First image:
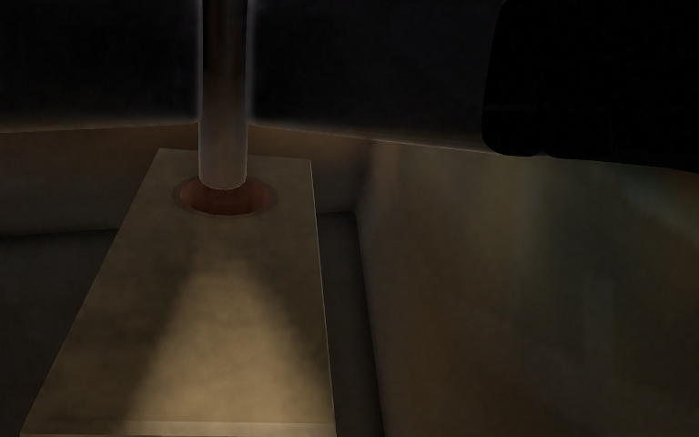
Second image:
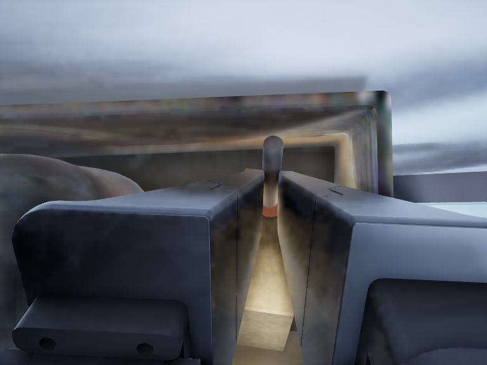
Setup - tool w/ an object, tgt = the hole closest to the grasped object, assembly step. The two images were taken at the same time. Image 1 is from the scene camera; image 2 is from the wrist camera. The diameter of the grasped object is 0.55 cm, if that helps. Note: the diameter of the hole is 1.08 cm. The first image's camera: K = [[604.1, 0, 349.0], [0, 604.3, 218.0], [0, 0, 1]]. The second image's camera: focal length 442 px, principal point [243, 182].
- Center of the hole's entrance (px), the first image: [225, 194]
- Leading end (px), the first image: [222, 180]
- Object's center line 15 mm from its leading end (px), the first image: [224, 58]
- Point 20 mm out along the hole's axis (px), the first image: [230, 28]
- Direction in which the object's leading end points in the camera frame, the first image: [-0.12, 0.86, 0.50]
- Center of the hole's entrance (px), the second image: [270, 203]
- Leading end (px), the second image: [269, 201]
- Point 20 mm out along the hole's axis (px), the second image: [273, 168]
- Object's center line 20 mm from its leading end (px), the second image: [271, 168]
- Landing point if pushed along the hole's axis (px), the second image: [269, 204]
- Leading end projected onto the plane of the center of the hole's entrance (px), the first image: [222, 196]
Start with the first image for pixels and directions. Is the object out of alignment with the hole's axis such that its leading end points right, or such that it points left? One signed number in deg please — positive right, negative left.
+1
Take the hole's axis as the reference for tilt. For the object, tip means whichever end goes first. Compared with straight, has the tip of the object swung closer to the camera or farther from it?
farther
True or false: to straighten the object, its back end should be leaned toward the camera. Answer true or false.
false
